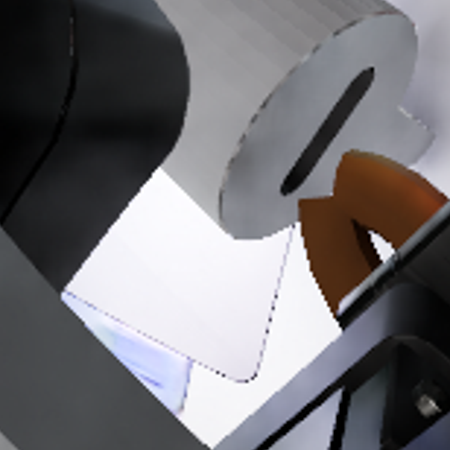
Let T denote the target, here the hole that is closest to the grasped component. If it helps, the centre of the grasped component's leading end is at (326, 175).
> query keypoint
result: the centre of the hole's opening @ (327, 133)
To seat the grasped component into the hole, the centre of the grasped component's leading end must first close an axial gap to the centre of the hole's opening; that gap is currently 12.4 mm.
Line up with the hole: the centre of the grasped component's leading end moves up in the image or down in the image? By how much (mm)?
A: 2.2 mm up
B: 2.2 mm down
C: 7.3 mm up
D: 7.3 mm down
C

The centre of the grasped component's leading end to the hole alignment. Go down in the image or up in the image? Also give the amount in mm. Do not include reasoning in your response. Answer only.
up, 7.3 mm

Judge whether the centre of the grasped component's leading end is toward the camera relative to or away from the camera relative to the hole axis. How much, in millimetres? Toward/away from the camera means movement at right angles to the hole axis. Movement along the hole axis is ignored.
toward, 15.6 mm

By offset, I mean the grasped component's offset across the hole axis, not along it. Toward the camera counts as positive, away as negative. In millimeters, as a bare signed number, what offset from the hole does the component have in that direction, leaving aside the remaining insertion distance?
15.6

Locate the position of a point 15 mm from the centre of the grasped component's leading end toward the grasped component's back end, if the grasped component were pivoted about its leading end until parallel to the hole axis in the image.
(379, 220)

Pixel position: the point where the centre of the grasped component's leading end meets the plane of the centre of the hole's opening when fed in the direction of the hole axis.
(284, 140)

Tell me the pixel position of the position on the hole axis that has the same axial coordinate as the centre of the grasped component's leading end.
(365, 165)

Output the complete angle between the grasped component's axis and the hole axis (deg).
12 deg
